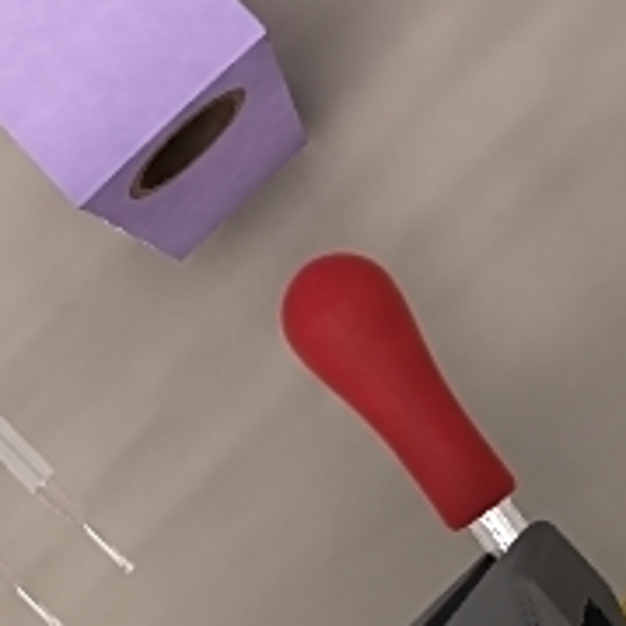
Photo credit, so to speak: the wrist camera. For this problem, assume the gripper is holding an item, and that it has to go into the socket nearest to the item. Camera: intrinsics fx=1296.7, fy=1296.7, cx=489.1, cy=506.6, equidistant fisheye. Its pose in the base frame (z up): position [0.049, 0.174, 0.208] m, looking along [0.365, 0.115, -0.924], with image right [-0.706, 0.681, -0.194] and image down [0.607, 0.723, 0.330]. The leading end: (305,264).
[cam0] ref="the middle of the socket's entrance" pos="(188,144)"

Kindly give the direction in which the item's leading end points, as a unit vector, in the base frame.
[-0.11, -0.99, -0.04]
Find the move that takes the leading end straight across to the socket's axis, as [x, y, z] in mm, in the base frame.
[0.2, 0.0, 0.5]
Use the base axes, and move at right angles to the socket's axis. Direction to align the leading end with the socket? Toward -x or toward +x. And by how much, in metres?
0.0002 m +x
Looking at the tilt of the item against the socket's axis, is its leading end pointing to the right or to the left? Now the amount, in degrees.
7° right
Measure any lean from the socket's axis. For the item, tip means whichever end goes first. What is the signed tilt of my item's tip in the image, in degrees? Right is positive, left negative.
7°
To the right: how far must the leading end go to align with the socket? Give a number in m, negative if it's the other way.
-0.0003
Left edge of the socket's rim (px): (141,189)
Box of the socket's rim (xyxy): [139, 98, 236, 190]
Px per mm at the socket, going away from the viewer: 1.9
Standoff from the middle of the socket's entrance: 0.0213 m
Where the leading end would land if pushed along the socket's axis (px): (190,143)
